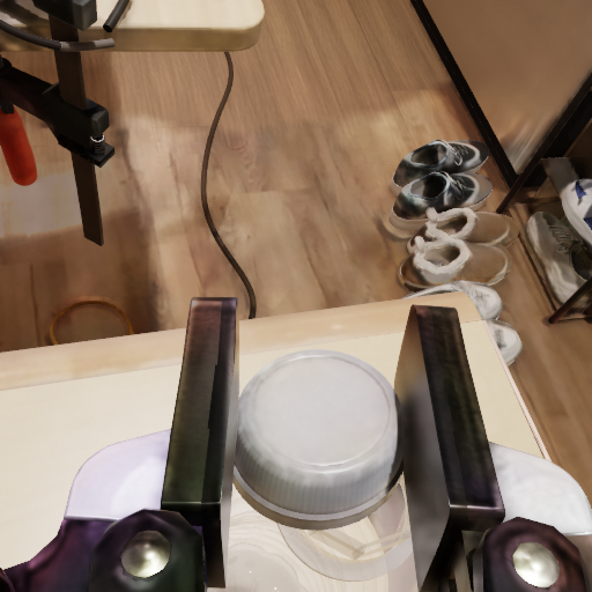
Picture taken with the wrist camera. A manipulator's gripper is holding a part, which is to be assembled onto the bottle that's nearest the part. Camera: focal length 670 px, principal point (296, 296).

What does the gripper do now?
Tilt the part's tail end 8.2 degrees to the right and 13.6 degrees toward the bottom of the picture, pivoting on its bottom. Move the part 13 mm to the right. Then guide it straight on.
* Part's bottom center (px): (315, 448)
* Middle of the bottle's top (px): (364, 483)
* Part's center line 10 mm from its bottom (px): (319, 412)
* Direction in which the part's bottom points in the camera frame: [-0.05, 0.72, 0.69]
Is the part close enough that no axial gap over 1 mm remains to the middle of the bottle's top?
No
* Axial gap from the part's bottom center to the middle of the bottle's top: 15 mm
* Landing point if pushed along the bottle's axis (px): (297, 477)
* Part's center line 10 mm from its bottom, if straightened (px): (329, 426)
